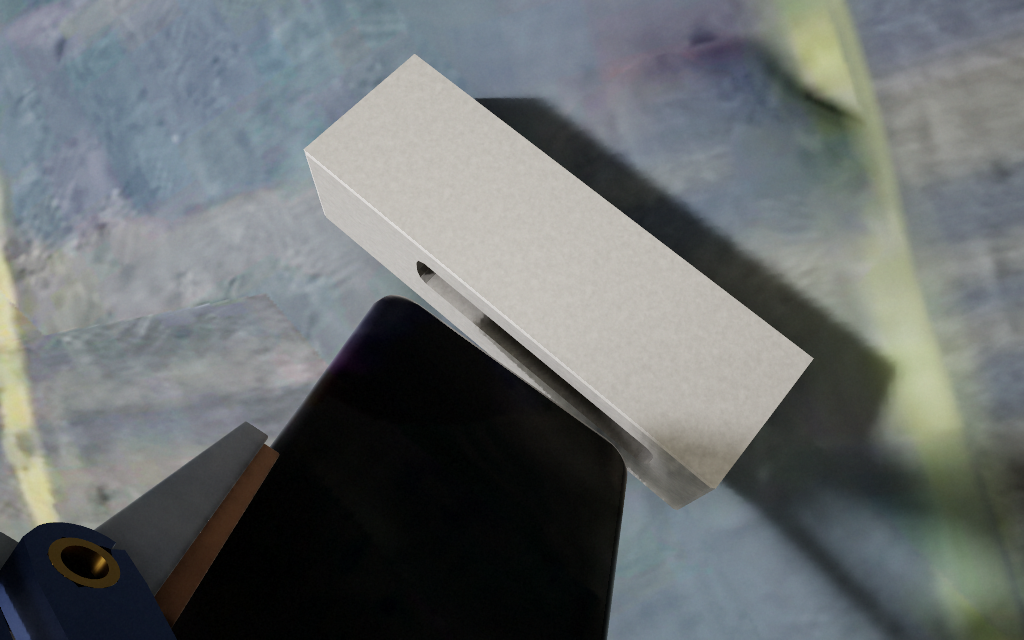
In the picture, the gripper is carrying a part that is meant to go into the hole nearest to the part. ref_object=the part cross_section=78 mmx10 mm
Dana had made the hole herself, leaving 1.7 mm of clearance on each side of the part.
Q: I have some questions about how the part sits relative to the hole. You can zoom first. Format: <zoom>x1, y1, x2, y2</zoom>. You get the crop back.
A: <zoom>240, 80, 800, 640</zoom>
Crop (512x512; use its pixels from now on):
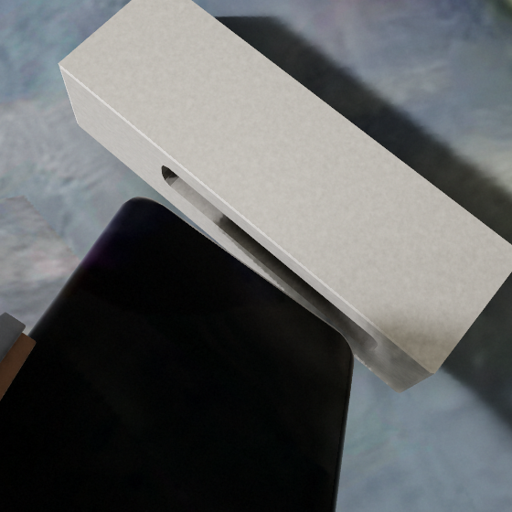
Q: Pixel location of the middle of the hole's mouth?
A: (264, 256)
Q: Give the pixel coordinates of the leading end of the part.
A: (243, 274)
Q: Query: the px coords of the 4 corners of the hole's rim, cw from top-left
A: (160, 161), (381, 343), (370, 353), (162, 180)
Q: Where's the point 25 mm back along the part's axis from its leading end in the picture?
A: (222, 329)
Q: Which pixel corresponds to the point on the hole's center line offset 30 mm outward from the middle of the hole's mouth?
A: (195, 333)
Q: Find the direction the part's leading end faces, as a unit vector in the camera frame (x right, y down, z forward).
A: [0.20, -0.49, 0.85]
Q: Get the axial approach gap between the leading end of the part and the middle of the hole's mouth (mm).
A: 8.8
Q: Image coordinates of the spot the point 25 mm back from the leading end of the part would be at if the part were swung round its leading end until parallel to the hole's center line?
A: (183, 340)
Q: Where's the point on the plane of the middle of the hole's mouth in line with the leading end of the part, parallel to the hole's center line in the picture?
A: (263, 252)
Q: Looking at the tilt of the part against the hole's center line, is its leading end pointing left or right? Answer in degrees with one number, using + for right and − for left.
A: -13
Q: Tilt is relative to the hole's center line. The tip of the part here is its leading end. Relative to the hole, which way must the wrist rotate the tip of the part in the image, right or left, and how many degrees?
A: Right, 13 degrees
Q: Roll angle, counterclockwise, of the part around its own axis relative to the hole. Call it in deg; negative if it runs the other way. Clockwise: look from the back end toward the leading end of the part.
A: -14
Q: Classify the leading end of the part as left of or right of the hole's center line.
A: Left
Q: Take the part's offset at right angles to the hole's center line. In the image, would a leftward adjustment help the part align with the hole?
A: No
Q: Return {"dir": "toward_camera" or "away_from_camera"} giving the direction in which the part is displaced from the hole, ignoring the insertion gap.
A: {"dir": "toward_camera"}
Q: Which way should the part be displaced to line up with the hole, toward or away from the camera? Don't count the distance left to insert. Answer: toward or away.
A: away
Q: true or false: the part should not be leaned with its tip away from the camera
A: true
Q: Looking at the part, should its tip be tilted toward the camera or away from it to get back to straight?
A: toward
